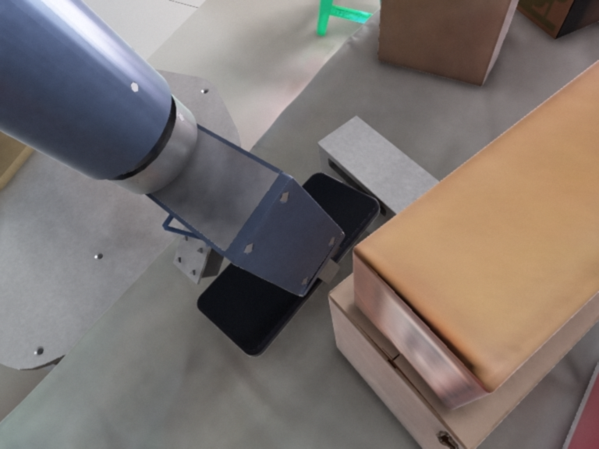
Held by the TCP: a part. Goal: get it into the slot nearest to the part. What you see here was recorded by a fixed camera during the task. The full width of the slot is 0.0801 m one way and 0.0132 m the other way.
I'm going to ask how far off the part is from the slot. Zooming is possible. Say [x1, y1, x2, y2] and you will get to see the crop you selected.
[90, 100, 420, 430]
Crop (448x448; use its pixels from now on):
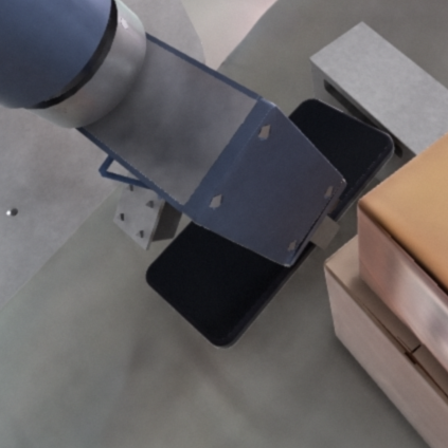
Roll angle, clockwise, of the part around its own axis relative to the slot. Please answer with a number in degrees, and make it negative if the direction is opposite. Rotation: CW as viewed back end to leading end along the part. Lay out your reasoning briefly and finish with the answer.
Across its leading end, its midline runs from (314, 100) to (393, 139)
Matched to the slot, that would run from (313, 95) to (394, 144)
So it's rolled about 9° anticlockwise
So: -9
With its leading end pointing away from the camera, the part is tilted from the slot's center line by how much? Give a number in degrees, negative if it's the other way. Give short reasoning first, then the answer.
If it were straight, the part would be seen about 69° from end-on
It's seen about 65° from end-on
Its back end leans 69 - 65 = 4° nearer to the camera, so its leading end points further from the camera
So: 4
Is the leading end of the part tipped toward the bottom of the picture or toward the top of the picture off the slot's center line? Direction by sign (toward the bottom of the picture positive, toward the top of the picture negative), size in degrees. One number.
-11
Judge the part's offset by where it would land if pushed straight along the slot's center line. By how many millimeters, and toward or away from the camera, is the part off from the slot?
4.1 mm toward the camera.
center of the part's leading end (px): (352, 119)
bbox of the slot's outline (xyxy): [323, 77, 403, 159]
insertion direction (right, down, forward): [0.78, -0.58, 0.22]
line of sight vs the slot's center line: 68°
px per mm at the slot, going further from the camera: 0.6
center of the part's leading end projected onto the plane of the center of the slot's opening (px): (360, 112)
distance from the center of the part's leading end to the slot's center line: 4.9 mm
